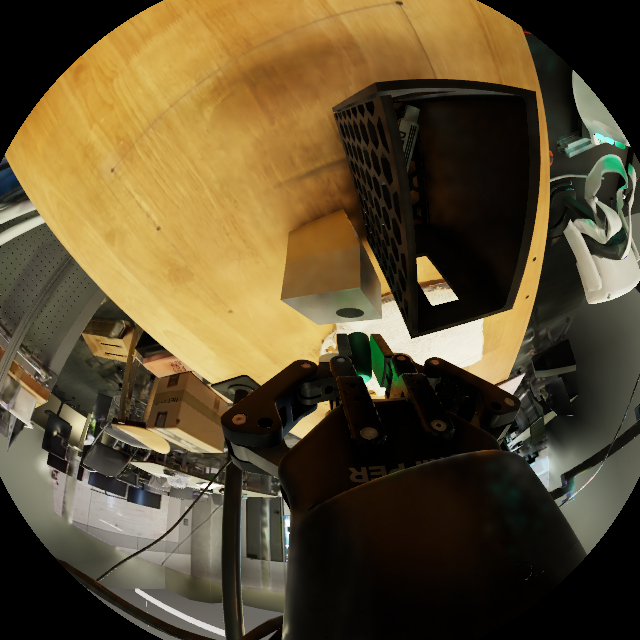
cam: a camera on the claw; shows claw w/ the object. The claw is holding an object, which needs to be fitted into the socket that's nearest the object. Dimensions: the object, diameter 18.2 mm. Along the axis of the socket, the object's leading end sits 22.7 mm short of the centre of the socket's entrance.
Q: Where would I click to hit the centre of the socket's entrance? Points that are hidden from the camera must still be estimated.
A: (350, 313)

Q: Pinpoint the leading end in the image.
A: (357, 339)

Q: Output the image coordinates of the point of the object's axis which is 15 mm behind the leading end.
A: (358, 356)

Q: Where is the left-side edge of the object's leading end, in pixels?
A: (344, 340)

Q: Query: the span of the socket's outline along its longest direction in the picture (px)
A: 28

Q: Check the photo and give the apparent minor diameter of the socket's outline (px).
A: 10

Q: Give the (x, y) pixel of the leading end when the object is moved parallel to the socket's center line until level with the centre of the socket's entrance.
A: (357, 310)

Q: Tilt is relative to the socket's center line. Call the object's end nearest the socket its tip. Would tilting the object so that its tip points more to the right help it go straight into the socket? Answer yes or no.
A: yes

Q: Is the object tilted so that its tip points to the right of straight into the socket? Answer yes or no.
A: no

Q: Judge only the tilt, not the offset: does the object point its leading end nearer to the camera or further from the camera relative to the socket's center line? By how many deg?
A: 26 degrees further

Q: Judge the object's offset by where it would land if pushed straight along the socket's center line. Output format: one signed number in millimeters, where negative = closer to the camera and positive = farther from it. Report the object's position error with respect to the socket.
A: -5.0

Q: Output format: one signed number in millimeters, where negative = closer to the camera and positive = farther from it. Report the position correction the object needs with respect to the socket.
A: 5.0
